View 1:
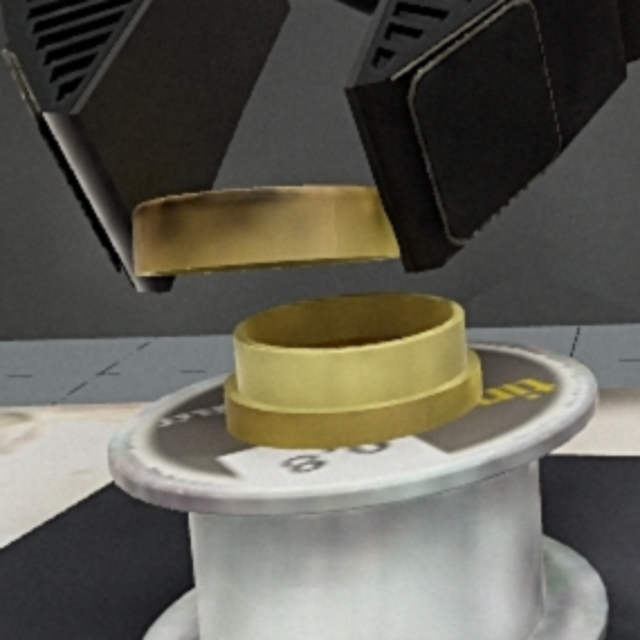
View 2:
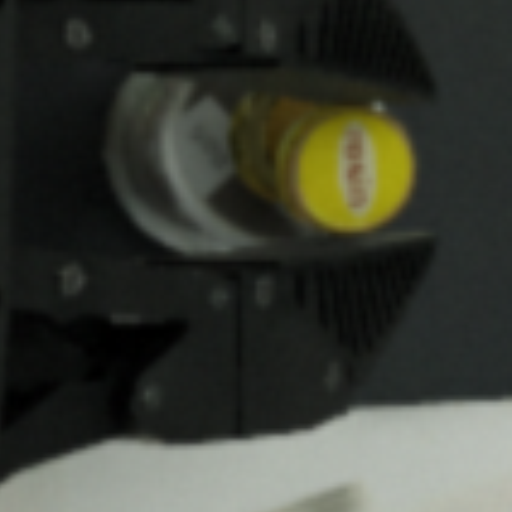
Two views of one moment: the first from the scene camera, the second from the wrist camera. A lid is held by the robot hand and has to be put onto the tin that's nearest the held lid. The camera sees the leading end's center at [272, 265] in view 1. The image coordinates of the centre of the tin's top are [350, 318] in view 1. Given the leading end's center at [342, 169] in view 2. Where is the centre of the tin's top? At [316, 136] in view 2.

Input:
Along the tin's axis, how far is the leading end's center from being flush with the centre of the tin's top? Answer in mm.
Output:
7.1 mm
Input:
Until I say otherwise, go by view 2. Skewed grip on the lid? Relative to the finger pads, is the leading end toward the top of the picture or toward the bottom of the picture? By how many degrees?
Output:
Can't tell exactly from this view: probably between 13.0° up and 20.0° down. A closer look or another angle would help.
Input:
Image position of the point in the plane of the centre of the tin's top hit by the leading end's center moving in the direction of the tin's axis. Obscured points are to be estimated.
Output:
[324, 171]
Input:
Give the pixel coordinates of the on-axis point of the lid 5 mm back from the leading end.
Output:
[351, 169]
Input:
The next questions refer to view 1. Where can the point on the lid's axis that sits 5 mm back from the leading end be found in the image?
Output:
[270, 223]
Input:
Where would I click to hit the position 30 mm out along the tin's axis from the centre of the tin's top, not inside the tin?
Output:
[332, 66]
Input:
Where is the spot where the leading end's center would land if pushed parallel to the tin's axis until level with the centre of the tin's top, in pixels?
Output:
[277, 324]
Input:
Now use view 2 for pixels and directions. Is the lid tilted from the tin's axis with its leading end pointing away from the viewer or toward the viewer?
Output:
away
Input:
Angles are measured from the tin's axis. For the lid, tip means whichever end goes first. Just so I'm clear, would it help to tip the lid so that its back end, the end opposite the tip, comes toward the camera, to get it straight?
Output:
No
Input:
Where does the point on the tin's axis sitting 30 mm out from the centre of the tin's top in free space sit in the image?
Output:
[396, 123]
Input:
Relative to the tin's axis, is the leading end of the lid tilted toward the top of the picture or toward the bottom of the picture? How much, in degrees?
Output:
1.5° up
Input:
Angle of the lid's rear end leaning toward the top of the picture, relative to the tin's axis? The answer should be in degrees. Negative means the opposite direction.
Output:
-1.5
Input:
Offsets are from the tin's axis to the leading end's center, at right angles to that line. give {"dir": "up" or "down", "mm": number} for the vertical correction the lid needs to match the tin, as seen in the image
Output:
{"dir": "up", "mm": 8.5}
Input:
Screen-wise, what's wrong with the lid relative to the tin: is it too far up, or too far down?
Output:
It's too far down on the screen.
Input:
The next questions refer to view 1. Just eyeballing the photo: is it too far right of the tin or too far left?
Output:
It's too far left.
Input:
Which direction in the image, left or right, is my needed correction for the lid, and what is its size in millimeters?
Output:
Right, 8.4 mm
